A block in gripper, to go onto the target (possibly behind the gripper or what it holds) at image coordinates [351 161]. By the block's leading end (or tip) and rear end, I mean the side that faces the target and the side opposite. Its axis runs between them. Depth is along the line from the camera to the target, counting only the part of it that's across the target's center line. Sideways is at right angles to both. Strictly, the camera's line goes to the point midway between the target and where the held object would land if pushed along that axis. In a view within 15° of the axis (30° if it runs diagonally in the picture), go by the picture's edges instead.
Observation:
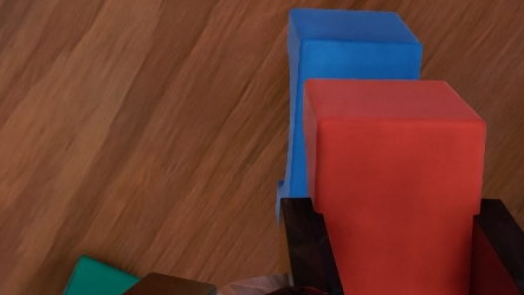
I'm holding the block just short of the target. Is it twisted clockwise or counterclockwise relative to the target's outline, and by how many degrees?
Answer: Counterclockwise, 2 degrees.
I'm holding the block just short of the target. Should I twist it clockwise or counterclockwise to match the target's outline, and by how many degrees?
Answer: Clockwise, 2 degrees.
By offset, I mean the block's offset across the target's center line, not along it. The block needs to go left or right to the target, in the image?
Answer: Right
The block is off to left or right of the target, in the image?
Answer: Left
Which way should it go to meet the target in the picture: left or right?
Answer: Right
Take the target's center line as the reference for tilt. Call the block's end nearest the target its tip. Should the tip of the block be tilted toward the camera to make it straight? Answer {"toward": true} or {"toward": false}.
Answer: {"toward": true}
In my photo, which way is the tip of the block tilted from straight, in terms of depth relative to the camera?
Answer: Away from the camera
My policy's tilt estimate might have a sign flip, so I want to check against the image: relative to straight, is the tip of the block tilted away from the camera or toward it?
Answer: The tip is tilted away from the camera.
